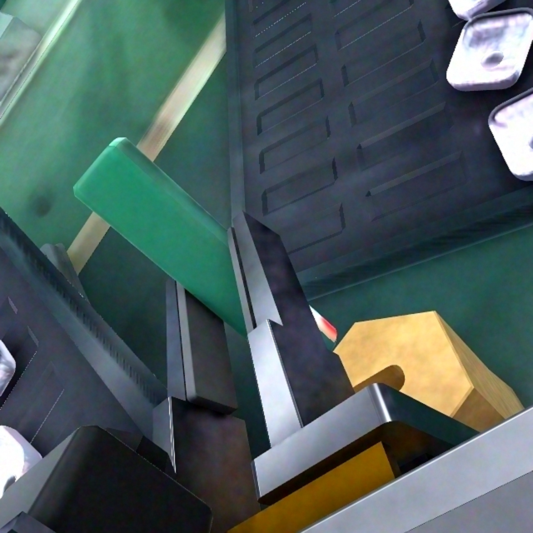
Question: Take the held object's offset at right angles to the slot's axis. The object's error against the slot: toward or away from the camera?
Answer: Away

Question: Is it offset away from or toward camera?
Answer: Away

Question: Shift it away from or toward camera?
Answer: Toward

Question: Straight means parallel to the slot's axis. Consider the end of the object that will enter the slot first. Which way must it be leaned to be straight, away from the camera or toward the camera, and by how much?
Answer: Away from the camera, 11°

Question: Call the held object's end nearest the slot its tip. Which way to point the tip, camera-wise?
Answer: Away from the camera.

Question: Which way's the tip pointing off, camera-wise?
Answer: Toward the camera.
